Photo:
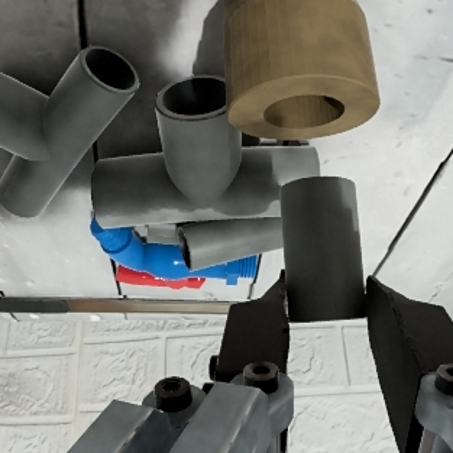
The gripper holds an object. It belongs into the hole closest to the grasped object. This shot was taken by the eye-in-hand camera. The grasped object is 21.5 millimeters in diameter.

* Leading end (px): [317, 187]
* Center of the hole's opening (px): [304, 112]
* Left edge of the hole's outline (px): [263, 117]
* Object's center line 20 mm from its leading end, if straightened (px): [323, 256]
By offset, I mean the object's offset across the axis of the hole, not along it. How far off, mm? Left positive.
-1.6 mm
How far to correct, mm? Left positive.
1.6 mm
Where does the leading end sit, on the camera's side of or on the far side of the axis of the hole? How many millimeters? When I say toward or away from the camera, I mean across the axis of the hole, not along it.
0.8 mm to the camera's side
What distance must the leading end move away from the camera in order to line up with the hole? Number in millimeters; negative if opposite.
+0.8
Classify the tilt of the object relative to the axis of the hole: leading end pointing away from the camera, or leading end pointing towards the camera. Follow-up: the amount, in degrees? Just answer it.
1° away
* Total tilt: 1°
